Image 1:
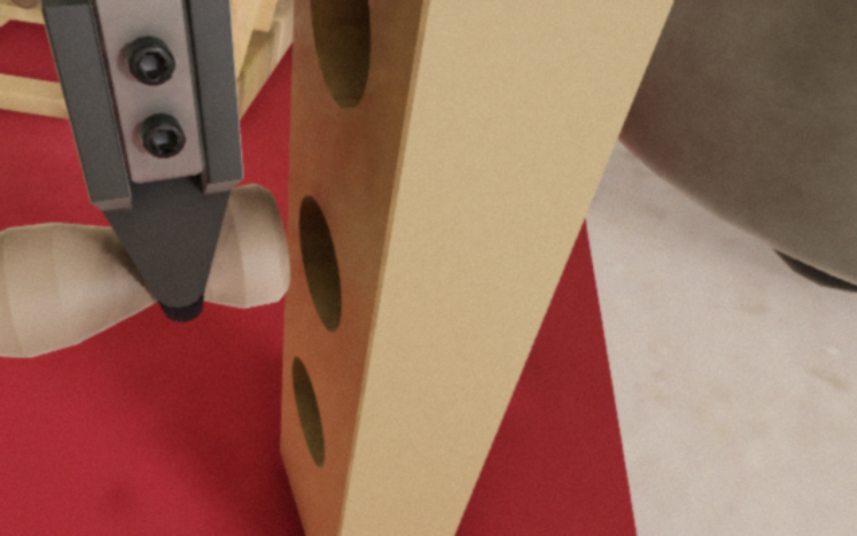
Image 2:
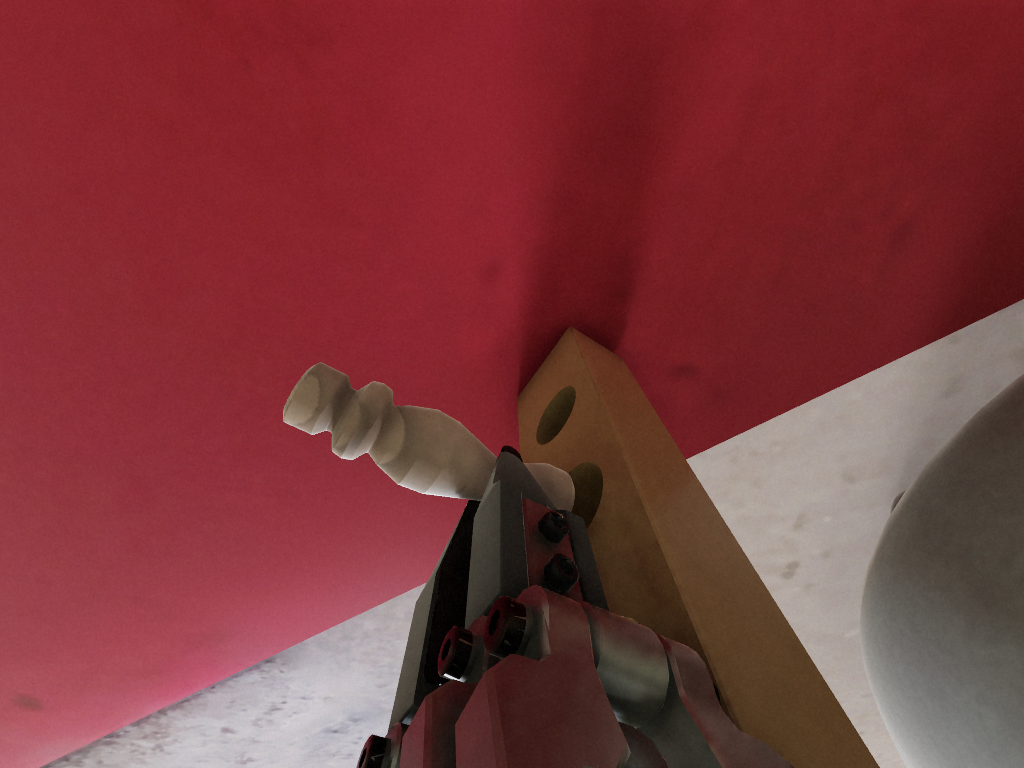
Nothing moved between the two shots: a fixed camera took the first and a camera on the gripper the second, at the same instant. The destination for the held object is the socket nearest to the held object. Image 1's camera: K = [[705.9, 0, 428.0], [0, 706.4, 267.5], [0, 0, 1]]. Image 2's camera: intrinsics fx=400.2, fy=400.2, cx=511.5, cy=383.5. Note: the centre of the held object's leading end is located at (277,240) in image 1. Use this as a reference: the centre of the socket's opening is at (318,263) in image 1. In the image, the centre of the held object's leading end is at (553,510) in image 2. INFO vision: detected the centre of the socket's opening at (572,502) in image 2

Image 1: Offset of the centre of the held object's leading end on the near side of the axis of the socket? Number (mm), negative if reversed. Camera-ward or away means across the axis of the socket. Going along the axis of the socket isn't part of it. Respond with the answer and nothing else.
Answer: 5.5
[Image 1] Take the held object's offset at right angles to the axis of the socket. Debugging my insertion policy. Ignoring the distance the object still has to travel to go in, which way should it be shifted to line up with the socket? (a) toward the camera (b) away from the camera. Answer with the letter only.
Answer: b
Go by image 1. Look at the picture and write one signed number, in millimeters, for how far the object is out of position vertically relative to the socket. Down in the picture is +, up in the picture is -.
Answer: -5.8 mm
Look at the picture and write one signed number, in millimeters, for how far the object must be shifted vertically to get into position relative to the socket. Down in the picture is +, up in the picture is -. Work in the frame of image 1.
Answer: +5.8 mm
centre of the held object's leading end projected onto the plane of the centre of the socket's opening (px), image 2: (577,521)
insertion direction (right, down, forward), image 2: [0.85, 0.47, 0.26]
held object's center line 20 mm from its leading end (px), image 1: (167,257)
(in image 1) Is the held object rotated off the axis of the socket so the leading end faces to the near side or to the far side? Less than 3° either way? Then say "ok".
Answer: ok
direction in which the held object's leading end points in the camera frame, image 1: [0.92, -0.17, 0.36]
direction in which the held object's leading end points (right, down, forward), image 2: [0.84, 0.49, 0.25]
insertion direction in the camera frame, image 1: [0.91, -0.16, 0.38]
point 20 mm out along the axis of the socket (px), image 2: (519,477)
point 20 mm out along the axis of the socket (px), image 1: (217,280)
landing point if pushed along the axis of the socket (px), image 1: (320,234)
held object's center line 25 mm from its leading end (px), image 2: (480,473)
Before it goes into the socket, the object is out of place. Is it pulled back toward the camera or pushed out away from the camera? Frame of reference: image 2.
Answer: Pulled back
